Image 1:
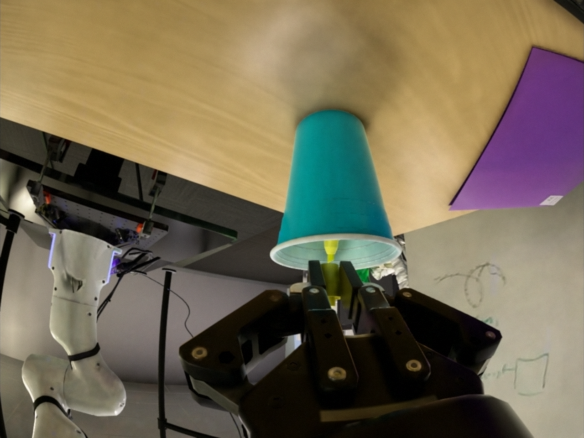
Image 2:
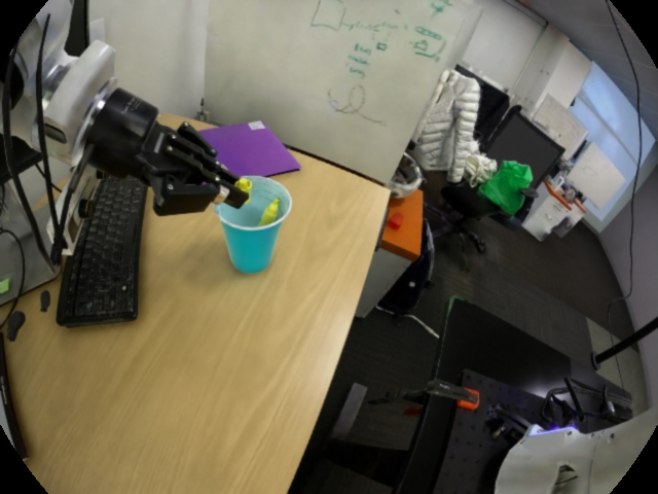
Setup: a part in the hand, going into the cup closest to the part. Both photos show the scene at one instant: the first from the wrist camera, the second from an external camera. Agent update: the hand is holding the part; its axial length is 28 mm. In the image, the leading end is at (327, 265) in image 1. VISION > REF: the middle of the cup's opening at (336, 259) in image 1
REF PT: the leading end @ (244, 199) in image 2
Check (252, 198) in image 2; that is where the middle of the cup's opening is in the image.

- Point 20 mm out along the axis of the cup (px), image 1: (336, 286)
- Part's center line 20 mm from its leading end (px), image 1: (328, 294)
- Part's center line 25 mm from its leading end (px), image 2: (243, 182)
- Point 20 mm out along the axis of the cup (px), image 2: (252, 186)
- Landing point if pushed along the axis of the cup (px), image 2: (244, 204)
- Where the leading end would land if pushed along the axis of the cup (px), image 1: (327, 255)
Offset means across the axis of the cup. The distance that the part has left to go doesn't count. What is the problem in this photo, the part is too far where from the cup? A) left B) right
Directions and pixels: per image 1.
A
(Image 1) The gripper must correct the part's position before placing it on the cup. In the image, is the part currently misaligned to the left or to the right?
To the left
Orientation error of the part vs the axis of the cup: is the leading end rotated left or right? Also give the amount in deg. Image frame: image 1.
Left, 1°
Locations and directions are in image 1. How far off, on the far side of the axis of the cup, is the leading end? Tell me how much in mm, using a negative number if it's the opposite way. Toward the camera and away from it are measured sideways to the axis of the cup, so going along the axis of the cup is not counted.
-12
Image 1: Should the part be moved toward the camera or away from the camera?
away from the camera
